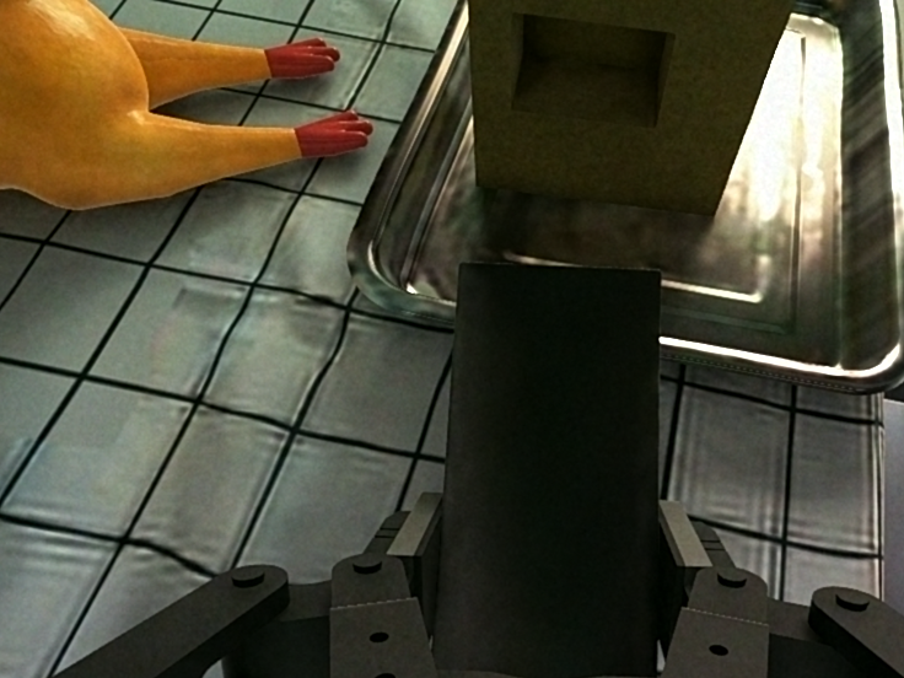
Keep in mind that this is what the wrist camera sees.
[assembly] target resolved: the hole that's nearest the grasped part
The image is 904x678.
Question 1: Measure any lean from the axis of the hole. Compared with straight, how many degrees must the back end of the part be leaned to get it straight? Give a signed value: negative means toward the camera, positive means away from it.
-12°
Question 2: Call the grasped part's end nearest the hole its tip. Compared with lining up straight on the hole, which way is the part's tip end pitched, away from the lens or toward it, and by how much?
Toward the lens, 12°
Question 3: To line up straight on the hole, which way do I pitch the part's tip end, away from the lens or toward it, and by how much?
Away from the lens, 12°
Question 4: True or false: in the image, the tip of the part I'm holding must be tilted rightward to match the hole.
True
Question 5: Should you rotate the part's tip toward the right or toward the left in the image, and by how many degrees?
Toward the right, 5°
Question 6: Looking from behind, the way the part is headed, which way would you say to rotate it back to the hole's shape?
Clockwise.
